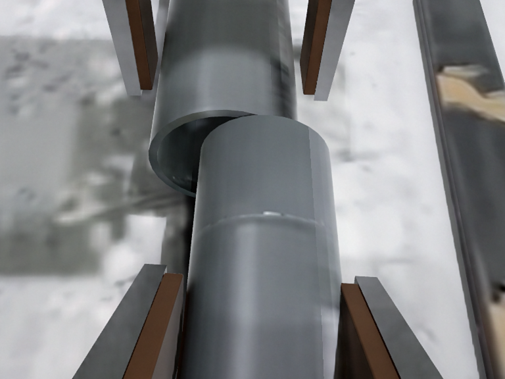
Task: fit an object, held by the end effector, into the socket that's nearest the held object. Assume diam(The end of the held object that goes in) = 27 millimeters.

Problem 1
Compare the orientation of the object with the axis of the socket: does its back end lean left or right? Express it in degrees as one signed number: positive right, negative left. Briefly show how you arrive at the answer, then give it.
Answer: Leading end at (265, 160)
30 mm back along its center line: (259, 296)
If it were straight, that would be at (268, 298)
The difference has a component of 9.3 px left
At about 5.77 px/mm, that's 9.3 / 5.77 = 1.6 mm
Its back end leans asin(1.6 / 30) = 3° that way, so its leading end points right
Answer: -3

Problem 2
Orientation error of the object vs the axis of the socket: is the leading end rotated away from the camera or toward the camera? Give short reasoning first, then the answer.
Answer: Leading end at (265, 160)
30 mm back along its center line: (259, 296)
If it were straight, that would be at (268, 298)
The difference has a component of 2.3 px toward the camera
At about 2.07 px/mm, that's 2.3 / 2.07 = 1.1 mm
Its back end leans asin(1.1 / 30) = 2° that way, so its leading end points away from the camera
Answer: away

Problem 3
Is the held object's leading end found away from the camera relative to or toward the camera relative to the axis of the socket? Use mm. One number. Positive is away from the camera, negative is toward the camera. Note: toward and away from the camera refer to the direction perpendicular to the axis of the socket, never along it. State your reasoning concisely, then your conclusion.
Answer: Leading end at (265, 160), socket at (225, 160)
Gap along the axis ≈ 2.7 mm
Pushed straight in, it lands at (264, 149)
Its miss has a component of 10.8 px toward the camera
Scale that way ≈ 2.82 px/mm
Offset = 10.8 / 2.82 = 3.8 mm
Answer: -3.8

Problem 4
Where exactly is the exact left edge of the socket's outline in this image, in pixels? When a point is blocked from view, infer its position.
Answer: (157, 160)

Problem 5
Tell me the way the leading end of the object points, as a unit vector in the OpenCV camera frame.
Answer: [0.05, -0.82, 0.58]
